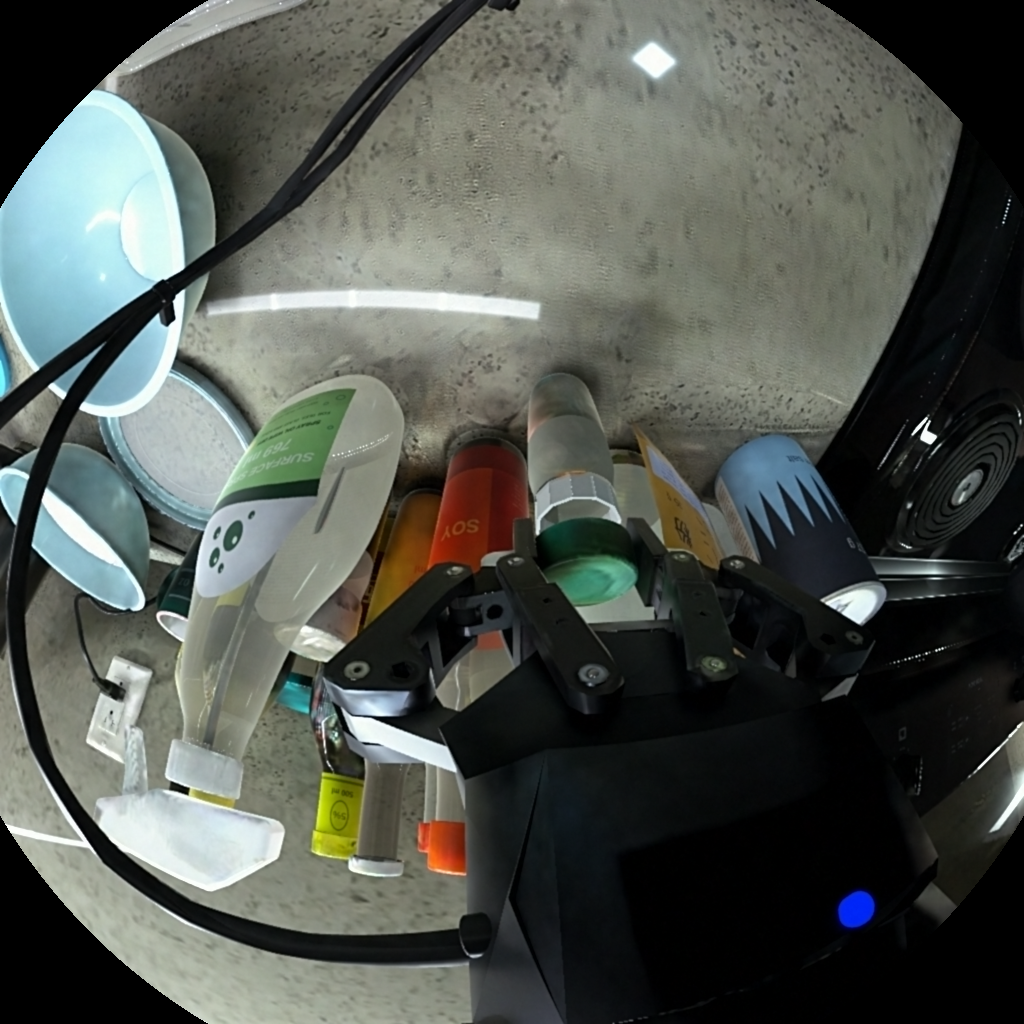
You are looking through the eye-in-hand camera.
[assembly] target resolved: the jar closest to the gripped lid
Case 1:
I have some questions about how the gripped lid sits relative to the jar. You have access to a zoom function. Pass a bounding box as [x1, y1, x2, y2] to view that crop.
[490, 470, 660, 640]
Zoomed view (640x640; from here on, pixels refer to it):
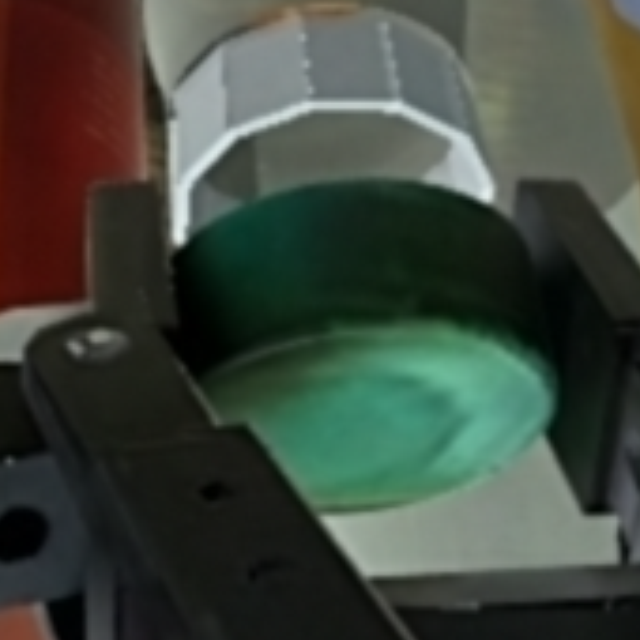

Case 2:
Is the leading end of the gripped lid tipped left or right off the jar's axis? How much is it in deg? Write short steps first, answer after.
Leading end at (341, 291)
10 mm back along its center line: (351, 370)
If it were straight, that would be at (350, 367)
The difference has a component of 0.4 px right
At about 9.6 px/mm, that's 0.4 / 9.6 = 0.0 mm
Its back end leans asin(0.0 / 10) = 0° that way
So: 0°

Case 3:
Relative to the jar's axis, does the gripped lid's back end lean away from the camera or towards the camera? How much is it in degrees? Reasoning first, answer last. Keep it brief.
Leading end at (341, 291)
10 mm back along its center line: (351, 370)
If it were straight, that would be at (350, 367)
The difference has a component of 3.8 px away from the camera
At about 5.48 px/mm, that's 3.8 / 5.48 = 0.7 mm
Its back end leans asin(0.7 / 10) = 4° that way, so its leading end points towards the camera
So: Away, 4°

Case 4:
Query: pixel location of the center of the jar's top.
(333, 213)

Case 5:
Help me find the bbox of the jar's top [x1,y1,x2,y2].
[172, 99, 491, 311]

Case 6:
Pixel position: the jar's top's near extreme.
(317, 100)

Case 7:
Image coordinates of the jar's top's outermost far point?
(345, 310)

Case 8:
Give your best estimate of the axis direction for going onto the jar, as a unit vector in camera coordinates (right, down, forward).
[0.01, -0.73, 0.68]

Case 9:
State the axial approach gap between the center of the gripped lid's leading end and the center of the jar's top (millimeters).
11.6 mm

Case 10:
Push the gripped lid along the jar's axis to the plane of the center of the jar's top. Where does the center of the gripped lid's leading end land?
(330, 210)

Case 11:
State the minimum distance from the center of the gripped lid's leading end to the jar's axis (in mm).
0.6 mm
